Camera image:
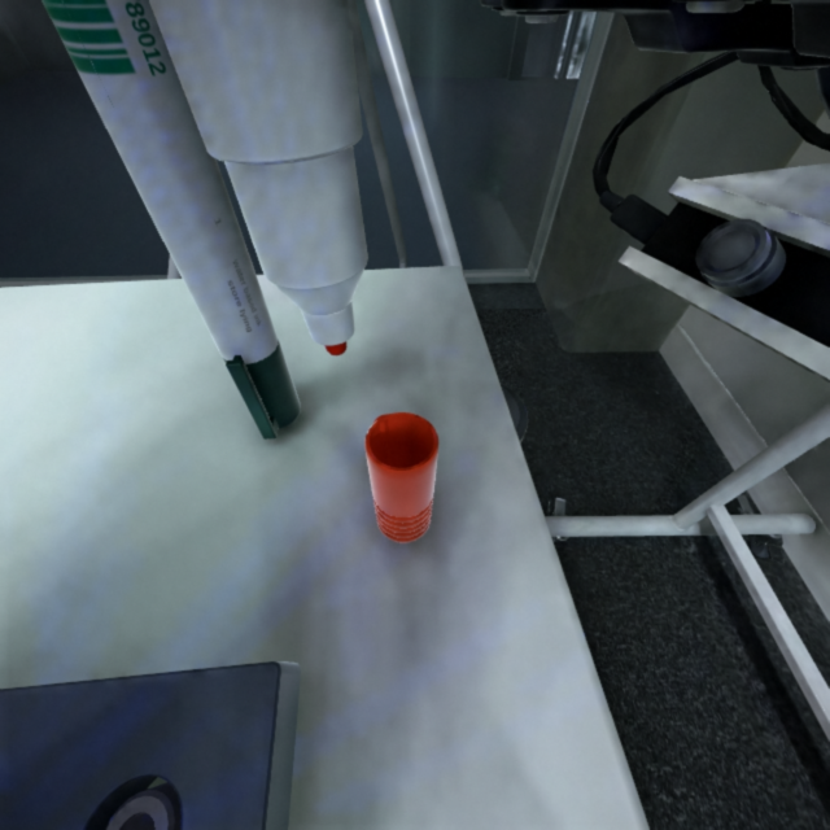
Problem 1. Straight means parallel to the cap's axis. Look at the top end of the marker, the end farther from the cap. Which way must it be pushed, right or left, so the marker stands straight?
Right

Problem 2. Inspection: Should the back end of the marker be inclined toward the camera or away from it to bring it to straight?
The back end should be inclined 5° toward the camera.

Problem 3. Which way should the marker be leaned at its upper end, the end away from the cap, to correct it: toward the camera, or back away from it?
Toward the camera

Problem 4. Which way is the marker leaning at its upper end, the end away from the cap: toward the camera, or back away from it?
Back away from it

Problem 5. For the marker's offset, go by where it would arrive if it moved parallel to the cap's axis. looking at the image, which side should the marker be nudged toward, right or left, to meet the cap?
right

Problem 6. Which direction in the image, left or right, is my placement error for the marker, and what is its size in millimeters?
Left, 10.4 mm

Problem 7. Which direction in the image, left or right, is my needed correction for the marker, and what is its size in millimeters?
Right, 10.4 mm
